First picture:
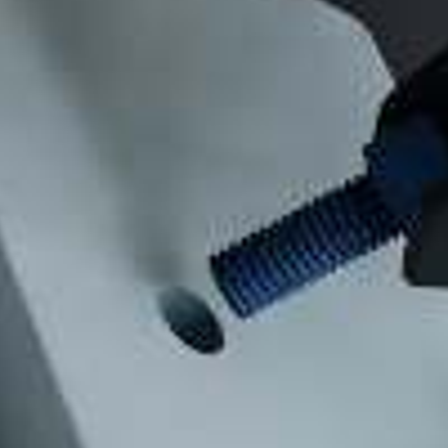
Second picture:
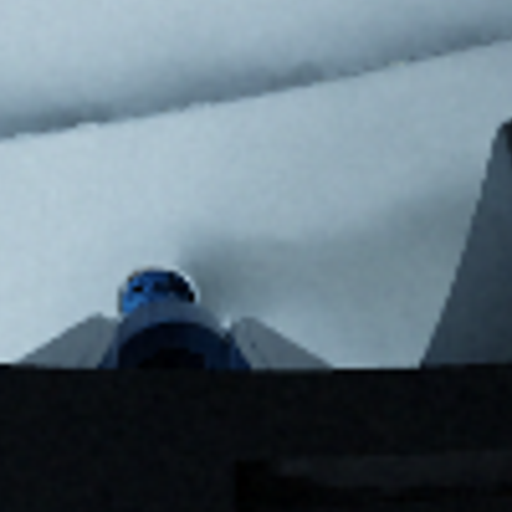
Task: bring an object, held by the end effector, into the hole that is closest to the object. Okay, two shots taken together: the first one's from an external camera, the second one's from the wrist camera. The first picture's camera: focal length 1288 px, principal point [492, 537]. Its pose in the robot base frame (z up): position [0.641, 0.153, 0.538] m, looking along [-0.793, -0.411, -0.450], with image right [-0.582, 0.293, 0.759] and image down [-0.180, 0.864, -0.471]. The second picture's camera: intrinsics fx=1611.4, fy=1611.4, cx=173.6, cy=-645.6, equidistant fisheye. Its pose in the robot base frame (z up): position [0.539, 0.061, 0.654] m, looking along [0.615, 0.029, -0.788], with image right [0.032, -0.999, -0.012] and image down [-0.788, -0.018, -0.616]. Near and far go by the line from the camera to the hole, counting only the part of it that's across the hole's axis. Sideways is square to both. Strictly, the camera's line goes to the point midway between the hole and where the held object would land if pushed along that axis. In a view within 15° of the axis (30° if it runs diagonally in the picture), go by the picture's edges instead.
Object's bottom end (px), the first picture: [225, 289]
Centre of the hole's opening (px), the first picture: [191, 318]
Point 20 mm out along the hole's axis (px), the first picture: [319, 211]
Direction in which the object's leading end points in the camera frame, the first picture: [-0.89, 0.45, 0.10]
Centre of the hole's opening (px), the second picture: [157, 302]
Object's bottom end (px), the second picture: [158, 300]
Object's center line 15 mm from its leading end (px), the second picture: [166, 339]
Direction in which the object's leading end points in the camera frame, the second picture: [-0.06, 0.29, 0.95]
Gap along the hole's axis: 5 mm
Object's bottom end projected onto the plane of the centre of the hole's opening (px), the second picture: [159, 303]
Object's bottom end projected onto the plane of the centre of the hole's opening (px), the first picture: [192, 317]
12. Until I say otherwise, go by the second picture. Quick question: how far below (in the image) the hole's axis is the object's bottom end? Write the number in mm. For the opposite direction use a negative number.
0
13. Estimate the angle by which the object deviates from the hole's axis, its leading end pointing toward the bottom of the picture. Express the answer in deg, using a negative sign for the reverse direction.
-21
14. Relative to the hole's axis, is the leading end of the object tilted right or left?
Left
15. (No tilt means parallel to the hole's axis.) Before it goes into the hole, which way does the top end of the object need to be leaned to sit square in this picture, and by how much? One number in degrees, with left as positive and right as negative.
4°
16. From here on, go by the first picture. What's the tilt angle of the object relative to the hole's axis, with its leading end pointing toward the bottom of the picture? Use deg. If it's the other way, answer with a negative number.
-11
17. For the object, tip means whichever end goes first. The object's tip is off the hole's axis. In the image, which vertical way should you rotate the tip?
Down
